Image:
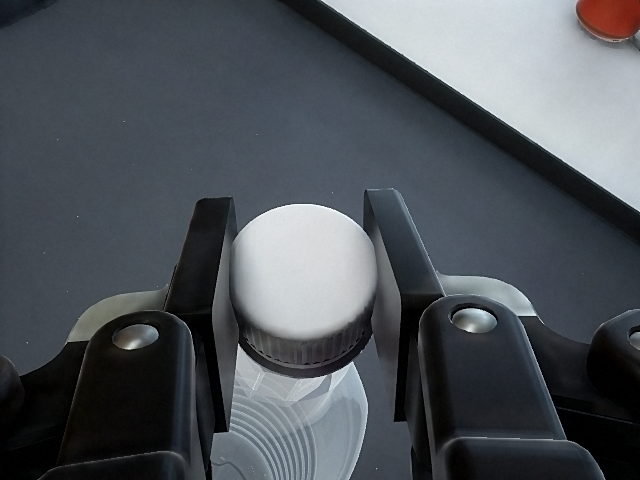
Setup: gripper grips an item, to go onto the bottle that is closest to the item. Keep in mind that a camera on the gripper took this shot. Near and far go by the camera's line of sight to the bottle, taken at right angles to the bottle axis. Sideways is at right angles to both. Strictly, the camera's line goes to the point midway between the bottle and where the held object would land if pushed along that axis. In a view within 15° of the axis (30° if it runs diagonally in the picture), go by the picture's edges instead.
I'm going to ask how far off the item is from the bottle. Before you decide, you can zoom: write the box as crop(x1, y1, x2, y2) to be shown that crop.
crop(200, 210, 410, 420)
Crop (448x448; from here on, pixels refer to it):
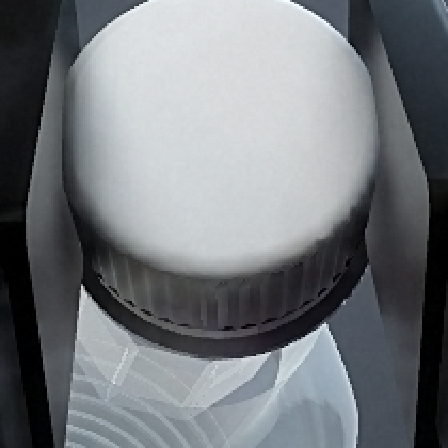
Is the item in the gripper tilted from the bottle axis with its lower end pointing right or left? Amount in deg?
Right, 11°
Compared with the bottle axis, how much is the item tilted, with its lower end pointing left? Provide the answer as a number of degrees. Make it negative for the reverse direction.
-11
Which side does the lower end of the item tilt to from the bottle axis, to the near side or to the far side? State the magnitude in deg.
Far side, 7°
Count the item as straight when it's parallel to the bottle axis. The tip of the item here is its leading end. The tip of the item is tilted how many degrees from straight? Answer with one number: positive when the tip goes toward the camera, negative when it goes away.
-7°
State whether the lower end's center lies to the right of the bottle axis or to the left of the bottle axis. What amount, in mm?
Right, 0.1 mm
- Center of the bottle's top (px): (189, 267)
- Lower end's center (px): (220, 208)
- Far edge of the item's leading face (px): (278, 82)
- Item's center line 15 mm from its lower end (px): (218, 126)
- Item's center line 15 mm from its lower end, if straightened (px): (263, 122)
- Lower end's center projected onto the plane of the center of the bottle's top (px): (193, 263)
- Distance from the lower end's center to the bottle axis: 0.5 mm
